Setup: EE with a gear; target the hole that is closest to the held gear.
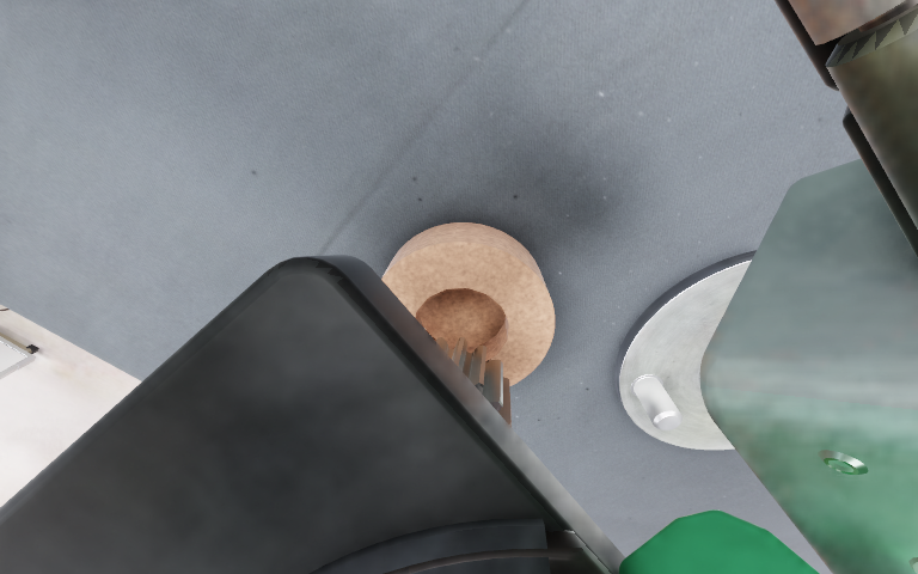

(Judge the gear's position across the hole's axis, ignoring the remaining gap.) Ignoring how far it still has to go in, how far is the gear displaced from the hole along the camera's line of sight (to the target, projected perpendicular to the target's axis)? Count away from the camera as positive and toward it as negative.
+4.3 mm

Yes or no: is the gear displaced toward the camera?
No

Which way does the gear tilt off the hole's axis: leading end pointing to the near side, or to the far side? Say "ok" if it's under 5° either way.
far side

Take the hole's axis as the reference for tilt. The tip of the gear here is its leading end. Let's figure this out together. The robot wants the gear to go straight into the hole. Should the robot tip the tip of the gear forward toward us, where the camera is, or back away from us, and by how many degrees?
Forward toward us, 10 degrees.

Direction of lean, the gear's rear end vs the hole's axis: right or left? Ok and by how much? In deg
5° left

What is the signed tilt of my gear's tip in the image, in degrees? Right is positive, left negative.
5°
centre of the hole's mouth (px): [461, 330]
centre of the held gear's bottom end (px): [455, 385]
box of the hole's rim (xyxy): [413, 288, 508, 366]
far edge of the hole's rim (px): [458, 366]
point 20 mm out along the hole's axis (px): [458, 358]
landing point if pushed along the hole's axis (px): [459, 337]
